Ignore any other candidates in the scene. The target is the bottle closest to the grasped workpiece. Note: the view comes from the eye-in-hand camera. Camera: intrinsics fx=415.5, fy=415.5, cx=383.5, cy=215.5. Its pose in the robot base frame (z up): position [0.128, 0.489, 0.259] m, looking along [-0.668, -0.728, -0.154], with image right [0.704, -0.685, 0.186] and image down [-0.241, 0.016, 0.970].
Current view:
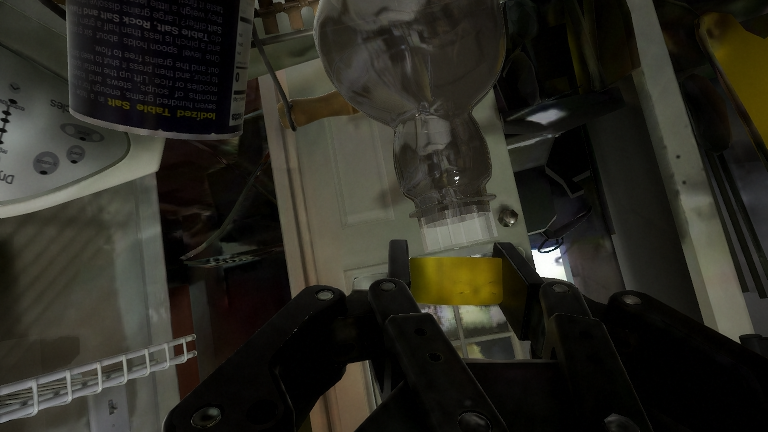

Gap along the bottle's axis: 4.8 mm
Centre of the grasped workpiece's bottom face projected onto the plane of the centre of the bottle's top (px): (452, 246)
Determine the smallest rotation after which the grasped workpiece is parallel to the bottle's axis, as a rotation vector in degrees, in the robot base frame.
[7, 9, 0]
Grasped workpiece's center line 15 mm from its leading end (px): (455, 298)
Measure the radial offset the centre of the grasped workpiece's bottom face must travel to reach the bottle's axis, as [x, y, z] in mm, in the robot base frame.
[-0.1, -5.9, 0.0]
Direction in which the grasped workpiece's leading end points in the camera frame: [0.01, -0.99, 0.13]
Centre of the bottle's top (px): (460, 245)
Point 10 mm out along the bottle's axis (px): (466, 270)
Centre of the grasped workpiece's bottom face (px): (454, 258)
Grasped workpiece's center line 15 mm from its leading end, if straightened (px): (463, 298)
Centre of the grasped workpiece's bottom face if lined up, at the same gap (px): (463, 257)
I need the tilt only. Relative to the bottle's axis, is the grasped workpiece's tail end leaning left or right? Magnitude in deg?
Left, 11 deg
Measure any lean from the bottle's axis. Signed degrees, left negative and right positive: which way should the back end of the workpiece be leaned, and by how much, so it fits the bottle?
+11°
